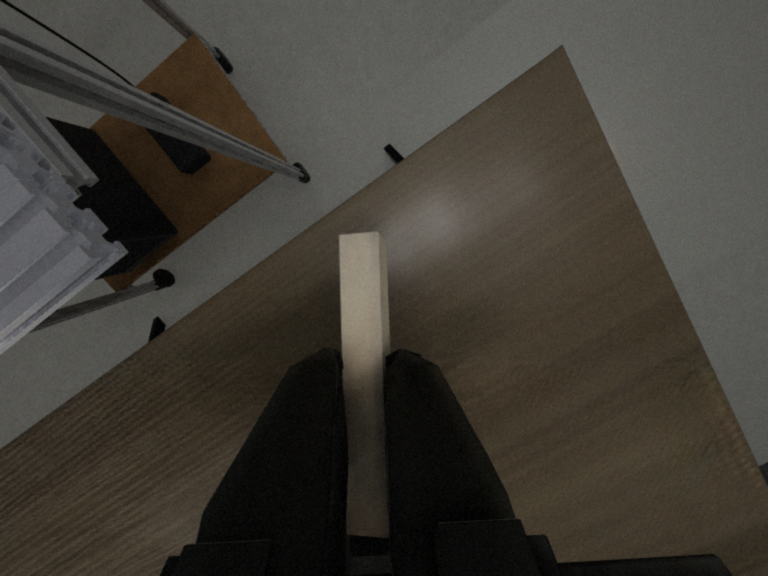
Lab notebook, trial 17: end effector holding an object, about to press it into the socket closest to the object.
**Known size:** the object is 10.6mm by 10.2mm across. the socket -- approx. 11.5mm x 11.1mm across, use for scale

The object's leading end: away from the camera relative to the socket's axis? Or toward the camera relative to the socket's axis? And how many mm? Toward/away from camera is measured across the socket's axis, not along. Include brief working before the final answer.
Leading end at [372, 521], socket at [366, 531]
Gap along the axis ≈ 6.2 mm
Pushed straight in, it lands at [374, 541]
Its miss has a component of 11.3 px toward the camera
Scale that way ≈ 4.11 px/mm
Offset = 11.3 / 4.11 = 2.7 mm
Answer: toward, 2.7 mm

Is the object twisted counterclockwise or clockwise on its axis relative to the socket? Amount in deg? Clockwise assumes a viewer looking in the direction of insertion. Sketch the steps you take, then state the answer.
Across its leading end, its midline runs from [352, 519] to [393, 523]
Matched to the socket, that would run from [351, 522] to [394, 520]
So it's rolled about 10° clockwise
Answer: clockwise, 10°

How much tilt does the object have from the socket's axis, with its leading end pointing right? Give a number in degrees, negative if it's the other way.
-3

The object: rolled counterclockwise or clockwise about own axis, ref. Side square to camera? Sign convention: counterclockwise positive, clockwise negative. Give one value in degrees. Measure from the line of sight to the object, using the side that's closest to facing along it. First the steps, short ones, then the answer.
Across its leading end, its midline runs from [352, 519] to [393, 523]
Square to the camera, that would run from [351, 523] to [393, 519]
So it's rolled about 14° clockwise
Answer: -14

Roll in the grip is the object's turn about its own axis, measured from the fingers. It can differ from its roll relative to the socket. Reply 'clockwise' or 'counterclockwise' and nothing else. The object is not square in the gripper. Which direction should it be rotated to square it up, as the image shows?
counterclockwise

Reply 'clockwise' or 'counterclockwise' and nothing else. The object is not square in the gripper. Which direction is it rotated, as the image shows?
clockwise

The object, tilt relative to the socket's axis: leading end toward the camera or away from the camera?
toward

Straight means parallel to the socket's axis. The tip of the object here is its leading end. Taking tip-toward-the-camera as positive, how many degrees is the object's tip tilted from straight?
19 degrees

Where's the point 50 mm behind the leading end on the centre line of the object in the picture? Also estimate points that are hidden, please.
[365, 311]

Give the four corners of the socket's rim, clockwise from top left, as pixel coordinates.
[346, 510], [387, 508], [389, 554], [341, 557]

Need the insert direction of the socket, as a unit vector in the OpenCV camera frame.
[0.05, 0.97, 0.24]

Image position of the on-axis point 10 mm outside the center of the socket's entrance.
[363, 499]

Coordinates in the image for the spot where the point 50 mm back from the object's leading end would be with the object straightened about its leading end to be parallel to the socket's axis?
[357, 324]

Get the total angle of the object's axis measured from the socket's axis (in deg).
19°
